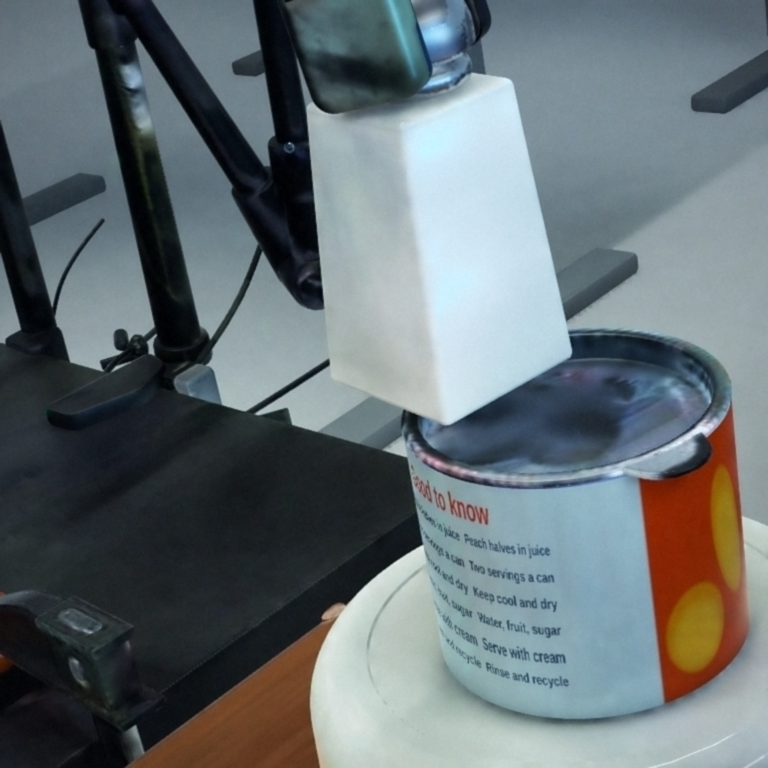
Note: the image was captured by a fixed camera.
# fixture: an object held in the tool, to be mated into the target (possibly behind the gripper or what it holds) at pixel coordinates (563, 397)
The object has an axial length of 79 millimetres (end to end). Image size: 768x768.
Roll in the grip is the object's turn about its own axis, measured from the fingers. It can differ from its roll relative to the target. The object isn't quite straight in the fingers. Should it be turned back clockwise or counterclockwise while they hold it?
It should be turned back counterclockwise, 24.1 degrees.
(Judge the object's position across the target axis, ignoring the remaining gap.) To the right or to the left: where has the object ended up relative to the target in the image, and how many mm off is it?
To the left, 21 mm
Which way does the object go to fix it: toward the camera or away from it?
Toward the camera, 8 mm.
